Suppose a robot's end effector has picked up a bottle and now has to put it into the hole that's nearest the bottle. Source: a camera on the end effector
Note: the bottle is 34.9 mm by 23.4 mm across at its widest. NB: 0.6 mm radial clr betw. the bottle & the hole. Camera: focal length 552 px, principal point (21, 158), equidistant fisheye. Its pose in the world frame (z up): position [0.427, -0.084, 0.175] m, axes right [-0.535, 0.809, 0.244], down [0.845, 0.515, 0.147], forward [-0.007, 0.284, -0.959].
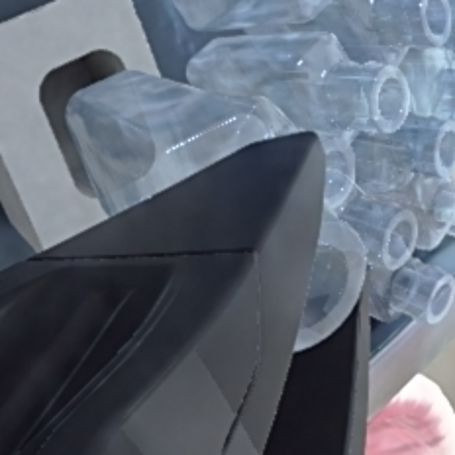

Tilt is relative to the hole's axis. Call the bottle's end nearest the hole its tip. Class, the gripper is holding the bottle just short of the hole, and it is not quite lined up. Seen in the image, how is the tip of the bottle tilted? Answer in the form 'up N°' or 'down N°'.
up 7.1°
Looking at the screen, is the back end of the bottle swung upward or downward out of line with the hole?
downward
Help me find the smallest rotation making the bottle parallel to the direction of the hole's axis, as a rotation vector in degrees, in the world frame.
[-4, -9, 0]
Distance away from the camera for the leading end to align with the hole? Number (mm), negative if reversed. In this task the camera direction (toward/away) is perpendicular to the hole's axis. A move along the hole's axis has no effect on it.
-5.1
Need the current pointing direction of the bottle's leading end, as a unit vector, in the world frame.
[-0.15, 0.06, -0.99]
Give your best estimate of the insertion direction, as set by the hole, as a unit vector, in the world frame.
[0.00, 0.00, -1.00]
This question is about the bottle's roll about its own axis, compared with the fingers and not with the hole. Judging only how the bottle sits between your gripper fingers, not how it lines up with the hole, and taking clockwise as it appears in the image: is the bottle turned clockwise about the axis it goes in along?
Yes
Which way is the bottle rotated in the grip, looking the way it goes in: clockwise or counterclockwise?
clockwise
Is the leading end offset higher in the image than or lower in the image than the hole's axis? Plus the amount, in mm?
lower, 2.9 mm
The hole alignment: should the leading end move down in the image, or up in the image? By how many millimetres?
up, 2.9 mm
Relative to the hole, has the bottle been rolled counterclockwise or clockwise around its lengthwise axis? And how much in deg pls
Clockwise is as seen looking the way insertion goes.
counterclockwise, 0.7 degrees
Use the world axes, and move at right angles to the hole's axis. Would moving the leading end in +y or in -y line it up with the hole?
-y
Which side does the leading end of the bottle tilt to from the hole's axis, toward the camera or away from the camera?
away
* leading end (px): (123, 142)
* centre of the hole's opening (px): (100, 124)
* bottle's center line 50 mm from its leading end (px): (207, 207)
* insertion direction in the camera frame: [-0.24, -0.15, 0.96]
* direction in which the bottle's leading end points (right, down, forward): [-0.11, -0.24, 0.96]
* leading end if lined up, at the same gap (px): (108, 126)
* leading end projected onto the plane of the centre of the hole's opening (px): (114, 140)
